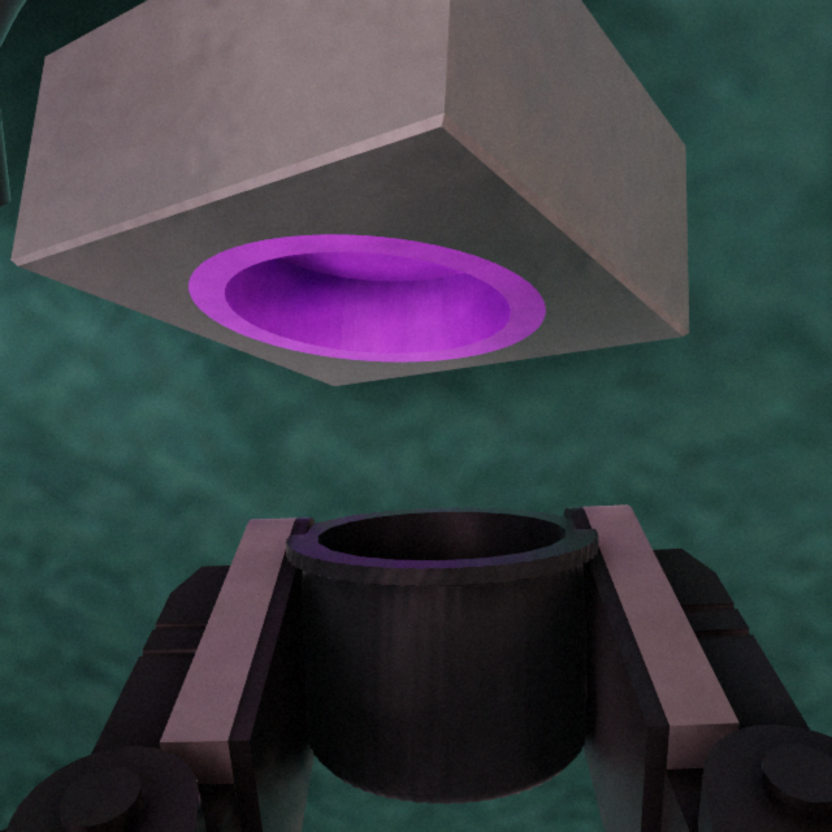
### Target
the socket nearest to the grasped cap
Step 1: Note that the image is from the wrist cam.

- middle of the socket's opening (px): [368, 310]
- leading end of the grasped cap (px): [441, 532]
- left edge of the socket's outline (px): [226, 302]
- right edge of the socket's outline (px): [509, 318]
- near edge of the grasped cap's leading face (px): [453, 568]
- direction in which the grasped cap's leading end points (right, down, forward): [-0.03, -1.00, -0.06]

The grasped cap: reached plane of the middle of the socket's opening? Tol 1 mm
no
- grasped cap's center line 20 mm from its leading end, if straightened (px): [431, 738]
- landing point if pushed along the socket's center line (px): [452, 296]

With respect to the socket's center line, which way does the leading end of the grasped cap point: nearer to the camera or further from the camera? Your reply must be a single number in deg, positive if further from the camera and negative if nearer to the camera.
-17

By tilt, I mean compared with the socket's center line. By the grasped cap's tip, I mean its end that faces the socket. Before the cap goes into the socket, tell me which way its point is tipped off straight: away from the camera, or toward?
Toward

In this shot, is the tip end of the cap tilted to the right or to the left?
It's tilted to the left.

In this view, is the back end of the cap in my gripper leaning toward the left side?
No

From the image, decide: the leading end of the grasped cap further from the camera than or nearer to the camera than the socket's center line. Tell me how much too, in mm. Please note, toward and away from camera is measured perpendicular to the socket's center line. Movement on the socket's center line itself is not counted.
nearer, 5.9 mm

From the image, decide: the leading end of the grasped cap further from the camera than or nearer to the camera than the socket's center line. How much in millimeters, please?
nearer, 5.9 mm

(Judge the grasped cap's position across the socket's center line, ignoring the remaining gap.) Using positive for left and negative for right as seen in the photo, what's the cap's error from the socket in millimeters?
-9.3 mm
